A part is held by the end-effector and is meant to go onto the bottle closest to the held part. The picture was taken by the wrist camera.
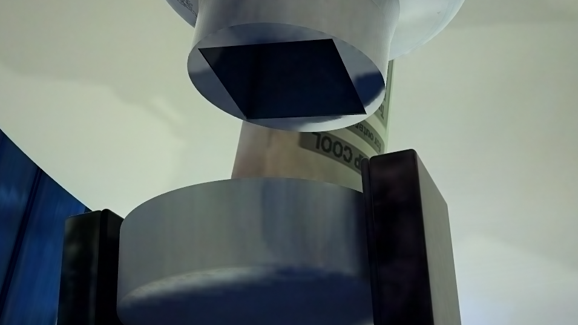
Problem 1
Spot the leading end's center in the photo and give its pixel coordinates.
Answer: (258, 235)

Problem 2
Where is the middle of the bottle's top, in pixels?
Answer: (285, 82)

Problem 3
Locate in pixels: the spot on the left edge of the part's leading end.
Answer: (120, 235)

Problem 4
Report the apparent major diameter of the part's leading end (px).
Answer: 274 px

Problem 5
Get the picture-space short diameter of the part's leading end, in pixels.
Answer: 101 px

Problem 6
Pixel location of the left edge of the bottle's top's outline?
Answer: (185, 65)

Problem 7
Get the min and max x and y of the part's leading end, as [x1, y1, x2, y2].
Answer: [120, 177, 394, 278]

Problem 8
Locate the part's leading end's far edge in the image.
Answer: (251, 278)

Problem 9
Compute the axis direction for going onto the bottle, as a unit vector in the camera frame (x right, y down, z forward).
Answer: [0.14, -0.89, 0.43]

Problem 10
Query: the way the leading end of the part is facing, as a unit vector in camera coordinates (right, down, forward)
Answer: [-0.04, -0.90, 0.43]

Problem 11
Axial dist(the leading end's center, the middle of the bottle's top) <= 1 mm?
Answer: No

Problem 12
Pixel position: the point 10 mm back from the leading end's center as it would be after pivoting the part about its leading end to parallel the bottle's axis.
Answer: (247, 301)

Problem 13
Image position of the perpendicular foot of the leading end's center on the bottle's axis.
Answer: (261, 231)

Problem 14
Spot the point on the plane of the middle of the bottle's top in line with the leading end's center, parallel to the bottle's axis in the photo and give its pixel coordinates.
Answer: (282, 88)

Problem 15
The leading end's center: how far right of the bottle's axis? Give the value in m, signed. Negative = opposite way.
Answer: -0.0003

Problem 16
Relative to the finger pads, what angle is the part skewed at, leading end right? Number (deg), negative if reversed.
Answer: 0

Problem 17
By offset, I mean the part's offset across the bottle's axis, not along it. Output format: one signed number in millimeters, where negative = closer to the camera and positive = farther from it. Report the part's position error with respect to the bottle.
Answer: 1.7

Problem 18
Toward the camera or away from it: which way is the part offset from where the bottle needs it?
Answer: Away

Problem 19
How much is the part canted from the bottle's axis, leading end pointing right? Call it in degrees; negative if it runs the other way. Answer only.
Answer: -10
